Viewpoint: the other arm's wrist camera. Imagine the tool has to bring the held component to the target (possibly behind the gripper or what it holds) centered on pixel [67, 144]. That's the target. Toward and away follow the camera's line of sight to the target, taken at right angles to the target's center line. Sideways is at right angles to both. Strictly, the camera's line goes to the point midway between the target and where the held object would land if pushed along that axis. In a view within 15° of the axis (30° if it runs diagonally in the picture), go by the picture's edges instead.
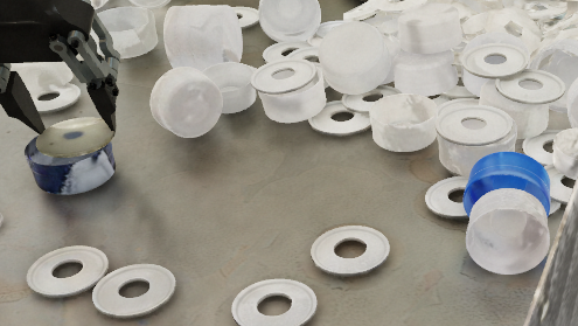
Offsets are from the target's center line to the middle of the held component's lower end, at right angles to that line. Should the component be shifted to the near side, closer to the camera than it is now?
Yes

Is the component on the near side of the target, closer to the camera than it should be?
No

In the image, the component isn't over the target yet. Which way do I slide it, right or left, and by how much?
Left, 7 mm
